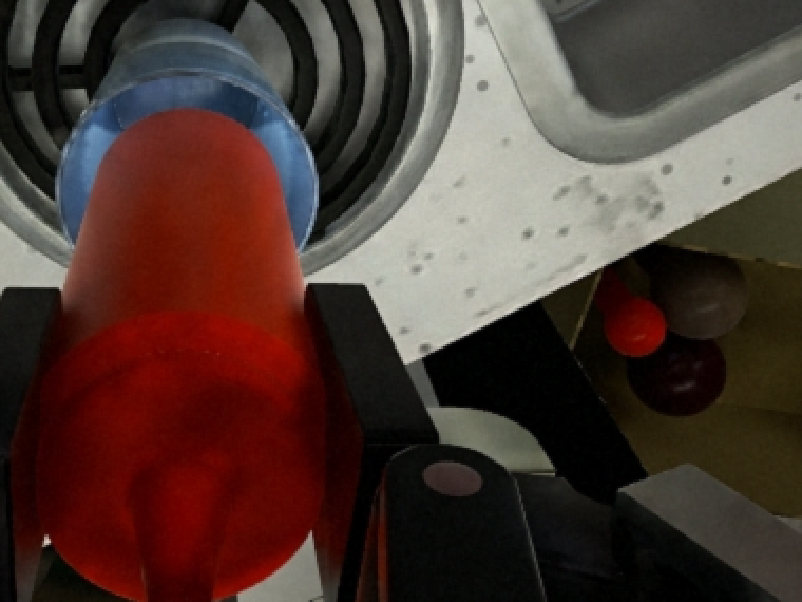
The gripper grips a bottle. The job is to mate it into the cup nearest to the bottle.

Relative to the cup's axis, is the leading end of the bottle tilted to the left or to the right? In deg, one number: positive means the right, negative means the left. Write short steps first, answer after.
Leading end at (188, 195)
50 mm back along its center line: (185, 322)
If it were straight, that would be at (189, 345)
The difference has a component of 3.7 px to the left
At about 7.44 px/mm, that's 3.7 / 7.44 = 0.5 mm
Its back end leans asin(0.5 / 50) = 1° that way, so its leading end points to the right
So: +1
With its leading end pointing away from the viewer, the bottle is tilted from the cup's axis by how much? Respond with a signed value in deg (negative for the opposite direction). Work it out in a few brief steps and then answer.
If it were straight, the bottle would be seen about 24° from end-on
It's seen about 20° from end-on
Its back end leans 24 - 20 = 4° toward the viewer, so its leading end points away from the viewer
So: +4
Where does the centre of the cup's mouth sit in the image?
(189, 196)
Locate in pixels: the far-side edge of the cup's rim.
(190, 305)
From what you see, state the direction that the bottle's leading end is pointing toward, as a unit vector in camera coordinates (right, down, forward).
[-0.10, -0.34, 0.93]
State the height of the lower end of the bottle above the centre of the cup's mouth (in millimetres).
4.1
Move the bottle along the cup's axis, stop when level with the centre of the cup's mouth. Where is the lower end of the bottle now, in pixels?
(188, 186)
